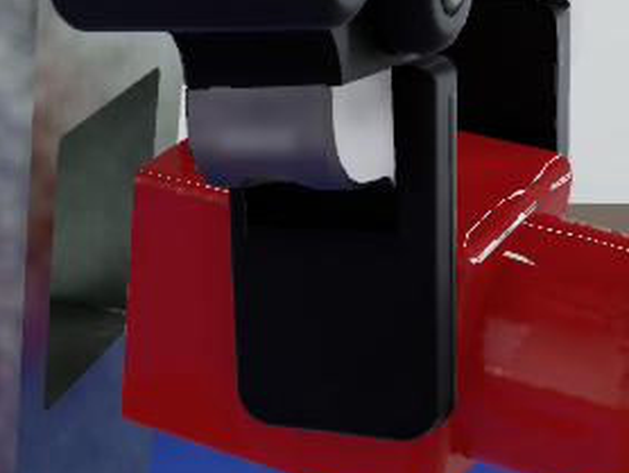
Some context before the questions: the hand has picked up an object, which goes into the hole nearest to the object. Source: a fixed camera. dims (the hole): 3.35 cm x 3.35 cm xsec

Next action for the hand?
Tilt the object's rear end 5 deg toward the top of the picture and 9 deg away from the viewer, pivoting on its leading end. Turn it 4 deg clockwise, as seen from its rear end. Then push it straight in.
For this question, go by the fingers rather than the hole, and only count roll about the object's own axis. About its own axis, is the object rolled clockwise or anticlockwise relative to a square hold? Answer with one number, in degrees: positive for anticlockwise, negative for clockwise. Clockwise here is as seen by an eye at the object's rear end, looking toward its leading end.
+6
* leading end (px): (193, 251)
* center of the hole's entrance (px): (103, 235)
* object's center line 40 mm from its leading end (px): (525, 342)
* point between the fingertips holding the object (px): (413, 374)
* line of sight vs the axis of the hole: 72 deg
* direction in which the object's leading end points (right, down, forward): [-0.81, -0.30, 0.50]
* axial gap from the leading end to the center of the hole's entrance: 11 mm
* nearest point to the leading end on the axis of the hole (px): (194, 251)
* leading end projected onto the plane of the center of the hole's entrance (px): (102, 234)
